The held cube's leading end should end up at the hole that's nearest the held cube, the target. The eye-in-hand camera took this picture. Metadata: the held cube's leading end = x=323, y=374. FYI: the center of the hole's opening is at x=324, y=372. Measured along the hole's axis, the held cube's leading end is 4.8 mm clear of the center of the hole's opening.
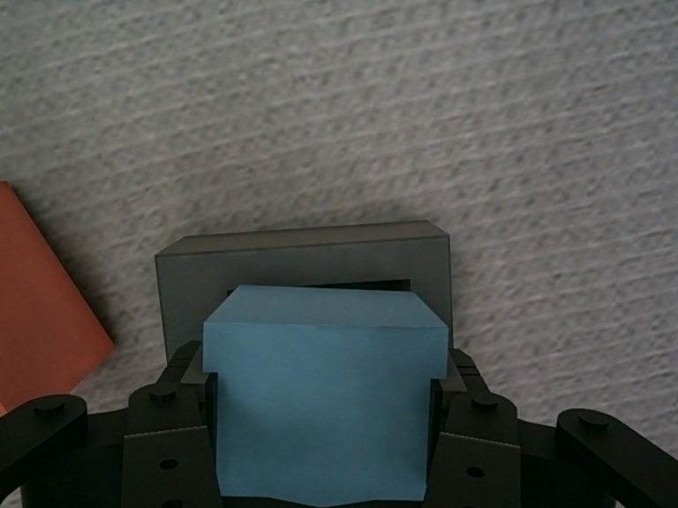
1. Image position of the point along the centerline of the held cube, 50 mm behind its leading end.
x=322, y=441
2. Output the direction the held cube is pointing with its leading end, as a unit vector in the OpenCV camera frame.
[-0.02, -0.08, 1.00]
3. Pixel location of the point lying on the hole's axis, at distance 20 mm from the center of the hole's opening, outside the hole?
x=325, y=399
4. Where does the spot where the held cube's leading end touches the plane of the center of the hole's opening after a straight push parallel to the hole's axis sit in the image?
x=323, y=368
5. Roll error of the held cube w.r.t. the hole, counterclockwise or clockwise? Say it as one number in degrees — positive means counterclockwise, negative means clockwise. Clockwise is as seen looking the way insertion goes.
-5.9
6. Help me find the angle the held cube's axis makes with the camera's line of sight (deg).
16.0°
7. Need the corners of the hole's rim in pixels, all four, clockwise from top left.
x=226, y=290, x=410, y=277, x=418, y=450, x=243, y=463
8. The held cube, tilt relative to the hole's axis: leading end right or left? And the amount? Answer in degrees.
Right, 0.4°
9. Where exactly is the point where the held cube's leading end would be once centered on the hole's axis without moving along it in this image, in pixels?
x=324, y=378
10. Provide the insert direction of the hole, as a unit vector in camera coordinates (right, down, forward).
[-0.03, -0.16, 0.99]
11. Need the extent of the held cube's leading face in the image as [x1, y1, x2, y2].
[235, 284, 413, 460]
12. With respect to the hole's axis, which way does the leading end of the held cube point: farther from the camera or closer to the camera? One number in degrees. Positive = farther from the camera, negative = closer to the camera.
+4.7
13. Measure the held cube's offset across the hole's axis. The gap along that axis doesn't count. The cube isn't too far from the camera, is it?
No, it isn't.
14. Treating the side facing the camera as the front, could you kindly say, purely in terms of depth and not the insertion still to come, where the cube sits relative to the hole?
In front of it
